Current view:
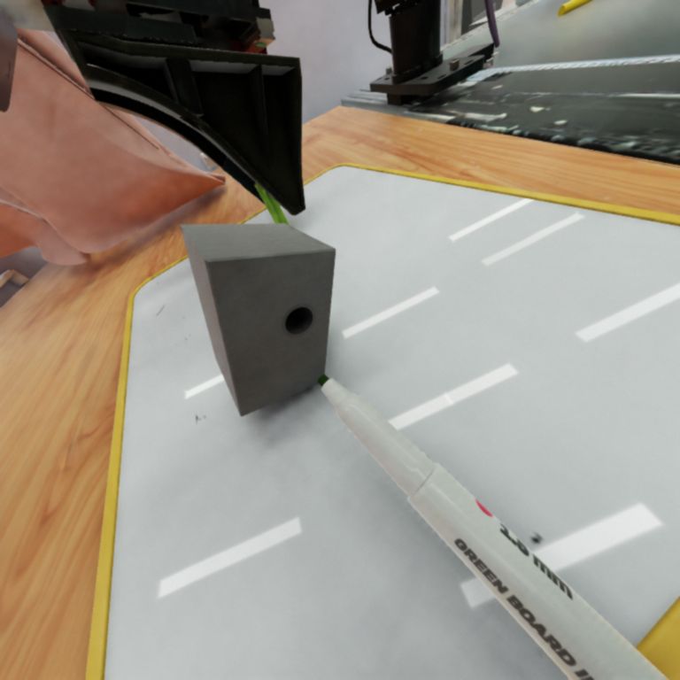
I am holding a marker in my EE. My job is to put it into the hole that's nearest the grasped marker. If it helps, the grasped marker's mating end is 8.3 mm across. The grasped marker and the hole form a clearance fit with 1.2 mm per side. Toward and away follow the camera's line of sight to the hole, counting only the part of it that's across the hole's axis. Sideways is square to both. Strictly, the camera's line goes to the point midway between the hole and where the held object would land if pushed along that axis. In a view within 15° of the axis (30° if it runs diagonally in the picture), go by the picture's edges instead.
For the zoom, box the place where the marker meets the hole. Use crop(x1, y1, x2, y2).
crop(220, 270, 420, 470)
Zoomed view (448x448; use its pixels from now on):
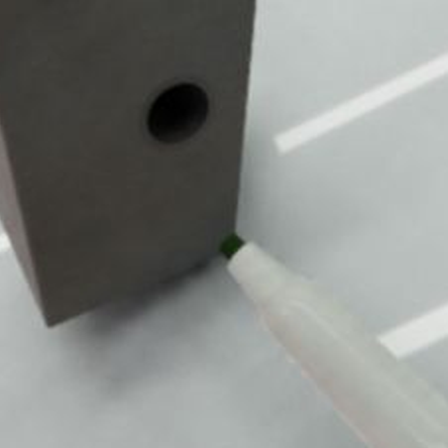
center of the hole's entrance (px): (179, 114)
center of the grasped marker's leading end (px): (228, 243)
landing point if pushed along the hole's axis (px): (138, 136)
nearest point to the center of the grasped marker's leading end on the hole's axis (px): (276, 211)

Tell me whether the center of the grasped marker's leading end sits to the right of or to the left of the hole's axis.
left

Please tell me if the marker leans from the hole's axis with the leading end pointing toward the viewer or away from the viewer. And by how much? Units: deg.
toward, 11°

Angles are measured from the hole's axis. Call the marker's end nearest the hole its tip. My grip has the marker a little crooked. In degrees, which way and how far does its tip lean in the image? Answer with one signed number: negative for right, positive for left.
3°

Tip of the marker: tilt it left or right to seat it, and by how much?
Right by 3°
